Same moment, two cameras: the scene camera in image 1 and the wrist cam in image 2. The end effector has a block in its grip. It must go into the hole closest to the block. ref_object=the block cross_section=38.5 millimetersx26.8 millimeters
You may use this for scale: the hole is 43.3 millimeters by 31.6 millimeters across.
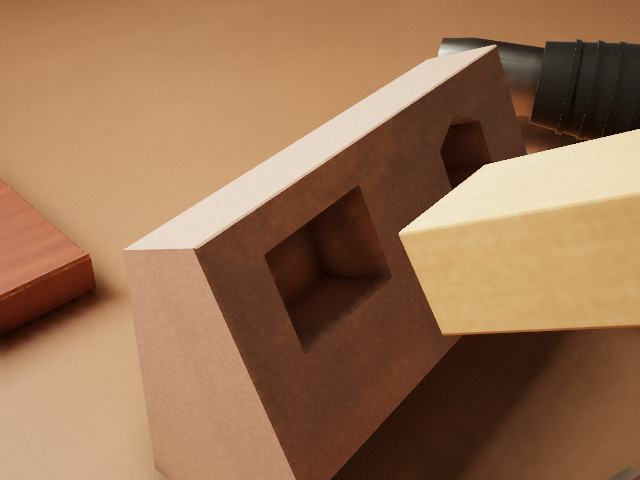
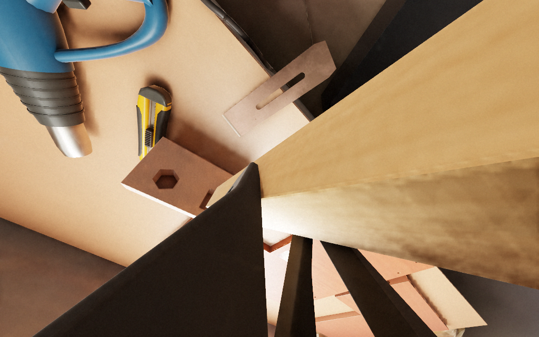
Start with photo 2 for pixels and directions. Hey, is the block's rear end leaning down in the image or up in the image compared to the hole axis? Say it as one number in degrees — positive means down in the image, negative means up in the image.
6.7
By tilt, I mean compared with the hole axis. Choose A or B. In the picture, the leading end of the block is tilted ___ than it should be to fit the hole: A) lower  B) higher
B
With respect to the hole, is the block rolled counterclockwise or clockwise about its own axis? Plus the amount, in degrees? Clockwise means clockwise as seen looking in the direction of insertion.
Clockwise, 1.2°
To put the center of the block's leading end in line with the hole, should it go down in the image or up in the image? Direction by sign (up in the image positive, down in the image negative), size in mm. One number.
7.2
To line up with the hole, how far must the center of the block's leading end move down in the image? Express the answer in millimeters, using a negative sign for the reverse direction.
-7.2
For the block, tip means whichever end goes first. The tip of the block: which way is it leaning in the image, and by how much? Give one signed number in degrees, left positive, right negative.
-1.7°
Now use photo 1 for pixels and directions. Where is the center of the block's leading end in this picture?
(463, 246)
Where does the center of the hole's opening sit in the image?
(333, 266)
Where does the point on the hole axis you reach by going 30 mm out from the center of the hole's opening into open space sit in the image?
(417, 266)
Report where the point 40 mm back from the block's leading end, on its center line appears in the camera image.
(619, 224)
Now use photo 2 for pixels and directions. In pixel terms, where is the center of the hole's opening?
(218, 203)
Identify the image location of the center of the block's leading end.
(225, 204)
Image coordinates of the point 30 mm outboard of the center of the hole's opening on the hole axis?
(222, 200)
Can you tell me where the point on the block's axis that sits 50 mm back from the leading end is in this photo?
(236, 202)
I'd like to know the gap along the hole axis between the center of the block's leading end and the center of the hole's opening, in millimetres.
48.1 mm
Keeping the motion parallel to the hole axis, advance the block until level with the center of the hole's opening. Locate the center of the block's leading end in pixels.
(217, 208)
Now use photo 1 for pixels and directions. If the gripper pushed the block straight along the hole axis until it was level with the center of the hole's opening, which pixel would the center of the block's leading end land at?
(320, 249)
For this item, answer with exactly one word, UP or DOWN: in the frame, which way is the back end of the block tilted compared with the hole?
UP
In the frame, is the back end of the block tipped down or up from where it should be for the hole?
up
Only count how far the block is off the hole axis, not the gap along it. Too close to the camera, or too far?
Too close.
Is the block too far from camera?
No
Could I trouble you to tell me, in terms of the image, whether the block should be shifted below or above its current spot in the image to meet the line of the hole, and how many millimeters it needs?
Below, 5.0 mm
